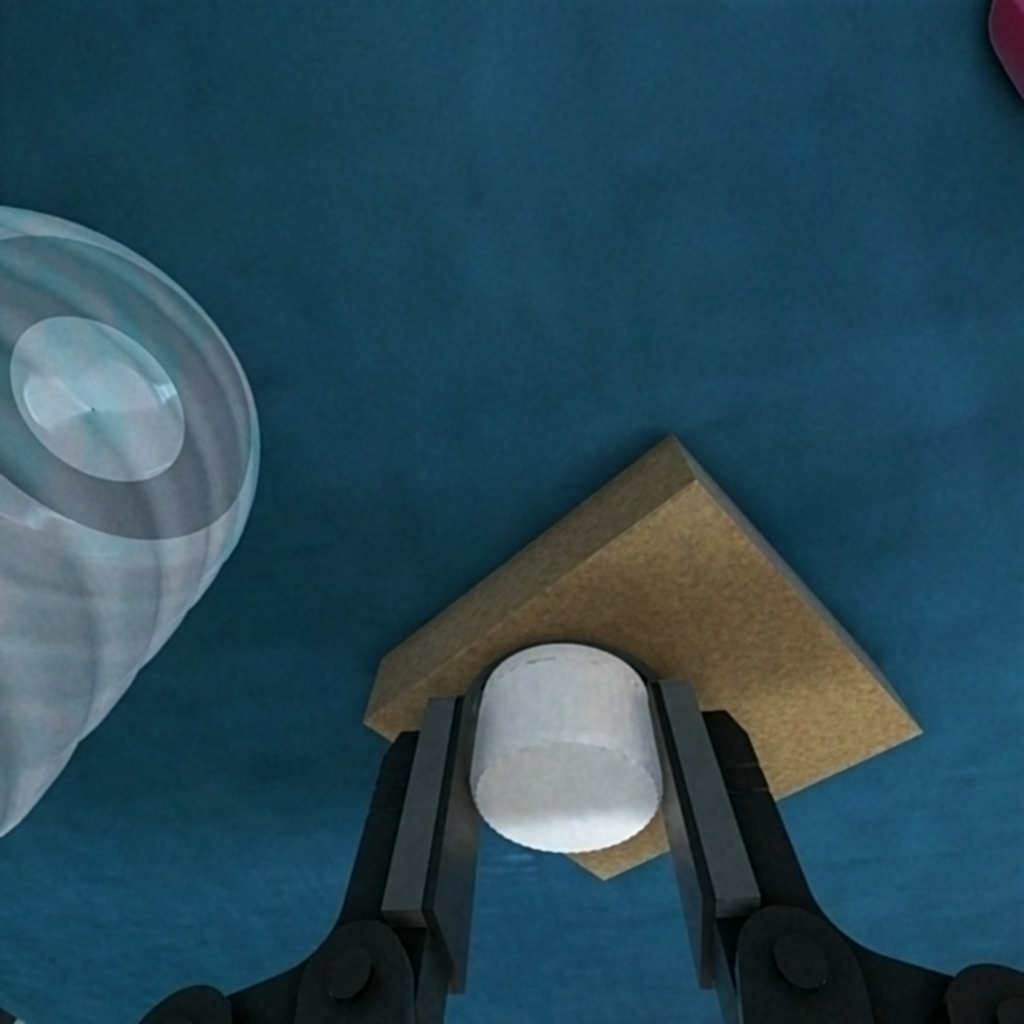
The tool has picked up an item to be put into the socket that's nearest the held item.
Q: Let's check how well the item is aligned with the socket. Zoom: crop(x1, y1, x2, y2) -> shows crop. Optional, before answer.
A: crop(430, 500, 810, 880)
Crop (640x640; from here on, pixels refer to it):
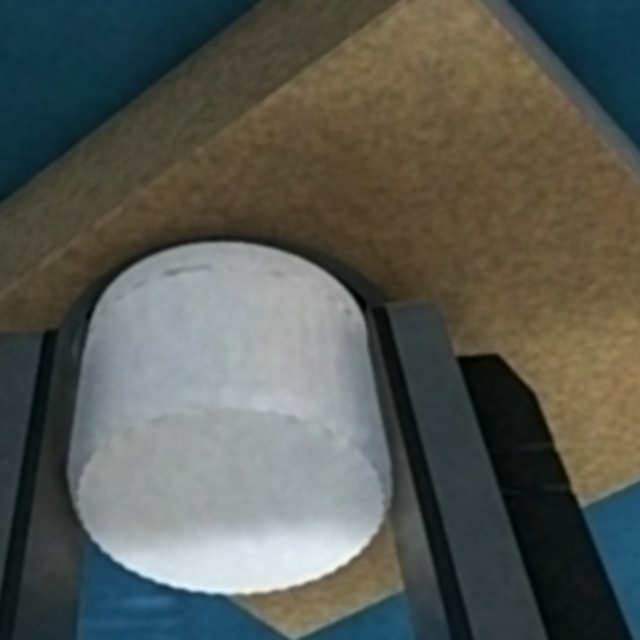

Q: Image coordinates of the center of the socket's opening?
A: (228, 368)

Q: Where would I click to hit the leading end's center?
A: (224, 344)

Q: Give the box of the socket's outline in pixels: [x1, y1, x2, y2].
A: [71, 250, 389, 468]

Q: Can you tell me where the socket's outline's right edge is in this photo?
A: (390, 363)

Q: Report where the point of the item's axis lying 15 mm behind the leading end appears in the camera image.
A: (229, 460)

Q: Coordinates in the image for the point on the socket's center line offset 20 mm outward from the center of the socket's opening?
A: (238, 527)

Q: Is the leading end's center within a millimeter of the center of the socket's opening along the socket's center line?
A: yes

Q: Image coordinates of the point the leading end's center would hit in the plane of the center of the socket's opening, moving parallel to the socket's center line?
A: (224, 339)

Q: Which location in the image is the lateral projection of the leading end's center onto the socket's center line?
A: (229, 374)

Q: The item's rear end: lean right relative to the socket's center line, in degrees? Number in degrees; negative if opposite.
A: -1

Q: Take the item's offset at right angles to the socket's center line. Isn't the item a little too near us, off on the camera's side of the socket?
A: Yes

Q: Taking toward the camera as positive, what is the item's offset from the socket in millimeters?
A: 5.0 mm
